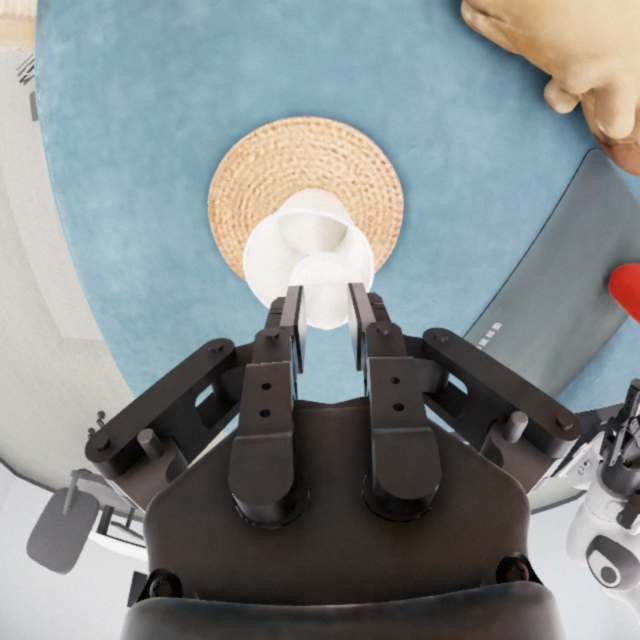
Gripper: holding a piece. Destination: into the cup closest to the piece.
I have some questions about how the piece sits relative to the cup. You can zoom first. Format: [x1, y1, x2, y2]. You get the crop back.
[200, 140, 450, 390]
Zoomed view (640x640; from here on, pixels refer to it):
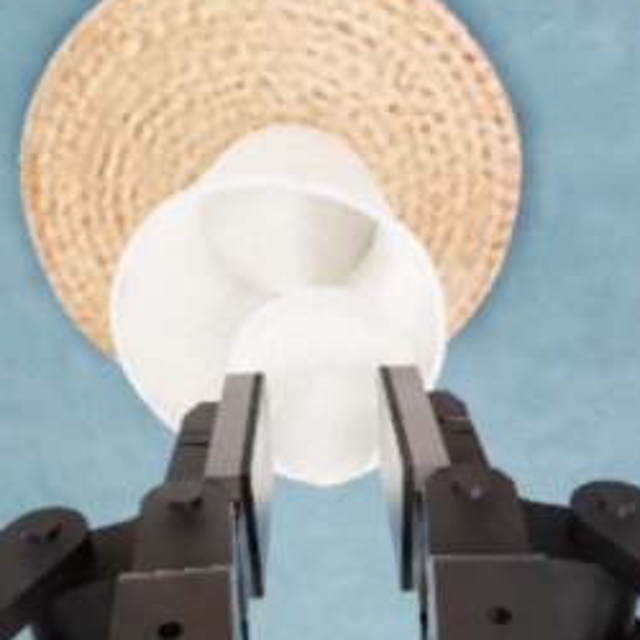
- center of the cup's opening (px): (275,338)
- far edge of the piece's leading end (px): (318,455)
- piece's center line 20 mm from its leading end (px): (324,419)
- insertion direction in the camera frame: [0.00, -0.60, 0.80]
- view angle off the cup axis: 28°
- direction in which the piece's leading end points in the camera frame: [-0.01, -0.51, 0.86]
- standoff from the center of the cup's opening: 8.5 mm
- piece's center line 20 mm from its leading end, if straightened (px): (323,429)
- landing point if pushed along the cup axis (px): (321,354)

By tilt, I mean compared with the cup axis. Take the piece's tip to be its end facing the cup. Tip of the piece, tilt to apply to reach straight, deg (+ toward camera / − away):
7°

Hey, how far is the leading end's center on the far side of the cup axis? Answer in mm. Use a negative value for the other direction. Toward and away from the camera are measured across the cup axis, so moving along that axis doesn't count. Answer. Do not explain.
+3.7
